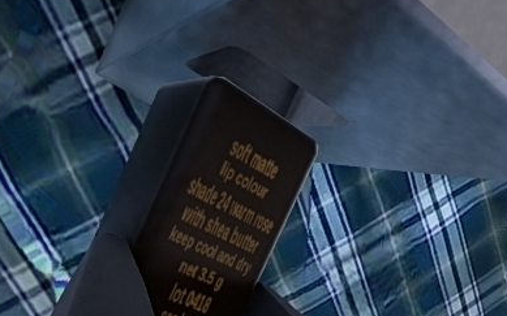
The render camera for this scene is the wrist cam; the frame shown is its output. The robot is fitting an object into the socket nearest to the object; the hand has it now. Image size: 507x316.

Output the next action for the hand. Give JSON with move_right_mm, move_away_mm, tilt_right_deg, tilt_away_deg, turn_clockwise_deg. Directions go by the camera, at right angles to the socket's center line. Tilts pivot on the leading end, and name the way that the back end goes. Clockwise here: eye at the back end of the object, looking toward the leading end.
{"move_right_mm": 2.0, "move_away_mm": 0.4, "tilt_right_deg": -1, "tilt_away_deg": 1, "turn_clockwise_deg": -5}

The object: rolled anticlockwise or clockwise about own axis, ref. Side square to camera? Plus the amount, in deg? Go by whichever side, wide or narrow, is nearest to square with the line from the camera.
clockwise, 27 degrees
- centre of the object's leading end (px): (240, 109)
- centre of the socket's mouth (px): (263, 92)
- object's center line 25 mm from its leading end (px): (168, 269)
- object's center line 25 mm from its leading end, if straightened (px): (166, 268)
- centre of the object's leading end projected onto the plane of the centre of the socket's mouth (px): (251, 85)
